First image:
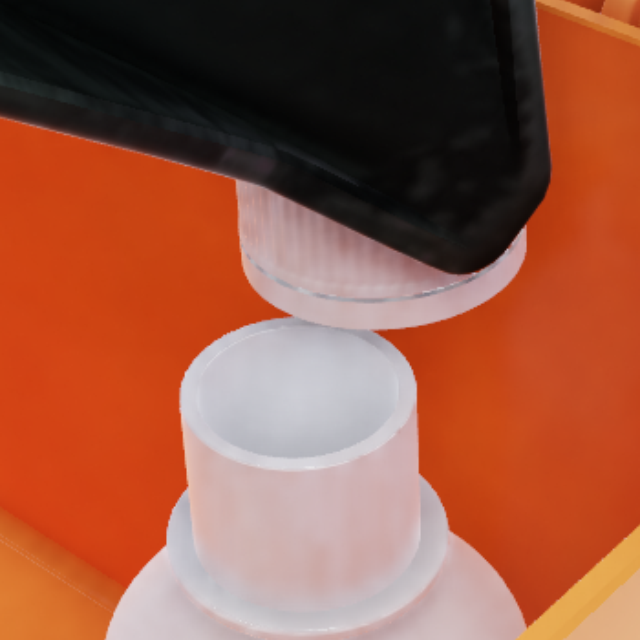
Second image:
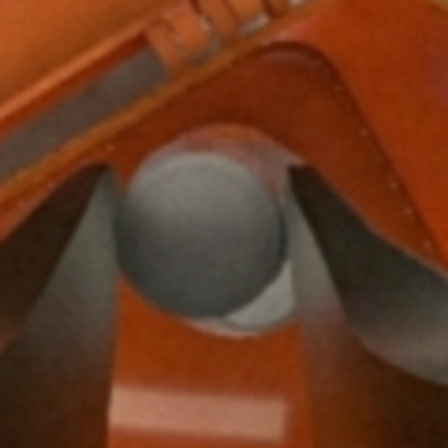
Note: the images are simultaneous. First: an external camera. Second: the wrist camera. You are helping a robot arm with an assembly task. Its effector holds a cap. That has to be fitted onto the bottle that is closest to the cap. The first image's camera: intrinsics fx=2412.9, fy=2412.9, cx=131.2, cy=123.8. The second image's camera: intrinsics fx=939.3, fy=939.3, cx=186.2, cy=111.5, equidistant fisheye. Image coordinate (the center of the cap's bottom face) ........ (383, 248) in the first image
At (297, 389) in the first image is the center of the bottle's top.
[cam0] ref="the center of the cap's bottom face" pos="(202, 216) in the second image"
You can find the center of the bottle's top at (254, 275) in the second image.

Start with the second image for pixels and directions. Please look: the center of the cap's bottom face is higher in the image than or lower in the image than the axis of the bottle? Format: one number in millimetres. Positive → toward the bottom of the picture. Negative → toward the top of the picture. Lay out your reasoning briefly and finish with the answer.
Leading end at (202, 216), bottle at (254, 275)
Gap along the axis ≈ 6.8 mm
Pushed straight on, it lands at (200, 210)
Its miss has a component of 65.3 px toward the top of the picture
Scale that way ≈ 5.31 px/mm
Offset = 65.3 / 5.31 = 12.3 mm
So: -12.3
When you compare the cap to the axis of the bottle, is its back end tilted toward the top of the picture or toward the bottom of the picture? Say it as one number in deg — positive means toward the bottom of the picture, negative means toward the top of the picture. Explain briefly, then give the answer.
Leading end at (202, 216)
20 mm back along its center line: (198, 238)
If it were straight, that would be at (206, 236)
The difference has a component of 1.7 px toward the bottom of the picture
At about 6.32 px/mm, that's 1.7 / 6.32 = 0.3 mm
Its back end leans asin(0.3 / 20) = 1° that way, so its leading end points toward the top of the picture
So: 1
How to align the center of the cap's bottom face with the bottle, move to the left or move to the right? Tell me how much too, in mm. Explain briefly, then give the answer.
Leading end at (202, 216), bottle at (254, 275)
Gap along the axis ≈ 6.8 mm
Pushed straight on, it lands at (200, 210)
Its miss has a component of 53.7 px to the left
Scale that way ≈ 5.41 px/mm
Offset = 53.7 / 5.41 = 9.9 mm
So: 9.9 mm right
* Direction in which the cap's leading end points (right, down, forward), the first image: [0.12, 0.86, 0.50]
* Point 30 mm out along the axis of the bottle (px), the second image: (271, 317)
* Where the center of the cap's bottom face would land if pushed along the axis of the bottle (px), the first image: (385, 302)
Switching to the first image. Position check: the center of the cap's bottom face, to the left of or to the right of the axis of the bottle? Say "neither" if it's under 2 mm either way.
Right
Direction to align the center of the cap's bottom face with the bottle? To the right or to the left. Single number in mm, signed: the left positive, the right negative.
9.1
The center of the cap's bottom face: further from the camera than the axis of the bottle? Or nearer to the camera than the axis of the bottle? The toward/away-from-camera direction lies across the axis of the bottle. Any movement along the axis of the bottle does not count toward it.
Further
